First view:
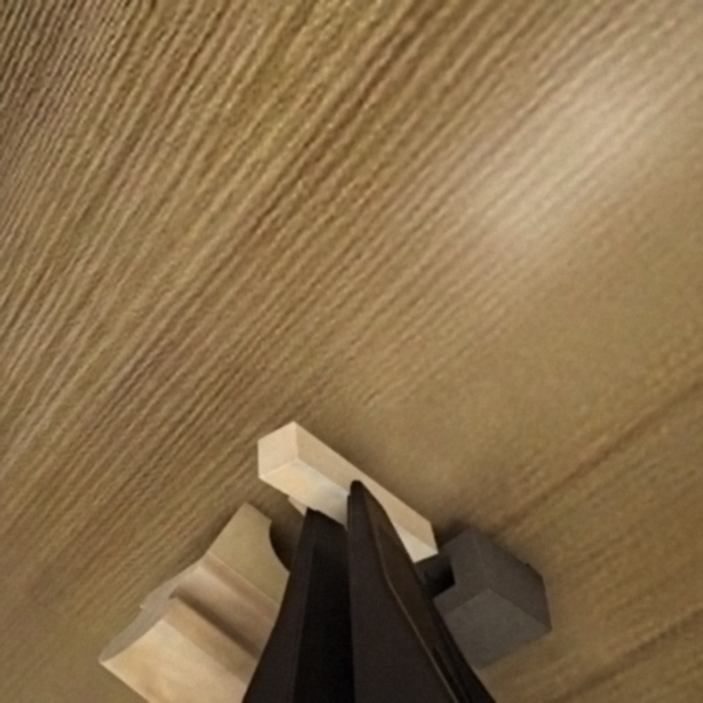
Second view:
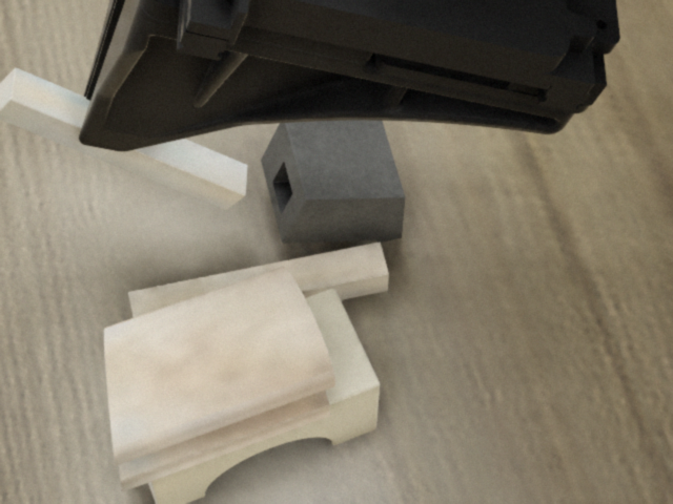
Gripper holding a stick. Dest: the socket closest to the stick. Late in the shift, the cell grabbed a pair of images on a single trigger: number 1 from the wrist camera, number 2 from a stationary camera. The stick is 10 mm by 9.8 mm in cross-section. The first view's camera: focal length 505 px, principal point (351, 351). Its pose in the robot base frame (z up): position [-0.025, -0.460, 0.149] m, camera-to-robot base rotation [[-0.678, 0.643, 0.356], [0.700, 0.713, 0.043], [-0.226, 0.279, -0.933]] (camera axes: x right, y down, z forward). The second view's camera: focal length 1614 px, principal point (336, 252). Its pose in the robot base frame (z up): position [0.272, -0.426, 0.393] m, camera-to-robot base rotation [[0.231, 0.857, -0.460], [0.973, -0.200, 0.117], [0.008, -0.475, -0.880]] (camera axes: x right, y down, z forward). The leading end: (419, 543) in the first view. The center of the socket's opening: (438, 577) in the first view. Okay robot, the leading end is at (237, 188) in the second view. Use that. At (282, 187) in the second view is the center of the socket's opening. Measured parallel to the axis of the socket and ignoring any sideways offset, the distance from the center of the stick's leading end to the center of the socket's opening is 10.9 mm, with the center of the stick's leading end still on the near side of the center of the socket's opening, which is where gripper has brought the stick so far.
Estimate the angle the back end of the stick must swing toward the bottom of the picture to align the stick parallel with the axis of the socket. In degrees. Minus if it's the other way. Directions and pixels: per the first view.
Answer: 0
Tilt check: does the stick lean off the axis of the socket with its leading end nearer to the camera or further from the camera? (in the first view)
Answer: Further
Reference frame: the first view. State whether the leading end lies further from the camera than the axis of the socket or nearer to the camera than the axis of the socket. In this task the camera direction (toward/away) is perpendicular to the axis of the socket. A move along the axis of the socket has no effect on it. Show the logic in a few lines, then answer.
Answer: The first view: leading end at (419, 543), socket at (438, 577)
The second view: leading end at (237, 188), socket at (282, 187)
Let g be the gap along the axis, d the offset away from the first view's camera, and s the offset downward in the first view
s ≈ -5.3 mm
In the first view it looks 9.2 mm out along the axis: 0.75 g + 0.66 d + 0.01 s = 9.2
In the second view it looks -0.2 mm across the axis (down is positive): 0.94 d + 0.33 s = -0.2
Solving: g = 10.9 mm, d = 1.6 mm
=> Further
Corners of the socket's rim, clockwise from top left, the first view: (423, 570), (448, 553), (455, 584), (428, 601)
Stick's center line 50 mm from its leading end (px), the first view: (327, 482)
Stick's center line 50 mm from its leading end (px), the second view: (72, 120)
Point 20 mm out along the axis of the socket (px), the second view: (211, 189)
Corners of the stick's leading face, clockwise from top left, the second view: (228, 180), (248, 164), (246, 195), (226, 211)
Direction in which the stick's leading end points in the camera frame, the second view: [0.80, 0.32, 0.50]
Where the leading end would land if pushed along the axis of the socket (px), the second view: (275, 187)
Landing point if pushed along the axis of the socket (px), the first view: (444, 559)
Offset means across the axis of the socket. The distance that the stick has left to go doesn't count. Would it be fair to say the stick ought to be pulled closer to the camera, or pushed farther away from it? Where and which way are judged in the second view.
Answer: pulled
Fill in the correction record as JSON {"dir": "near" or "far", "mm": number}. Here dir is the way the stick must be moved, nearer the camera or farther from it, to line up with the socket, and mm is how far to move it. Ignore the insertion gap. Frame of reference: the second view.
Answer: {"dir": "near", "mm": 5.5}
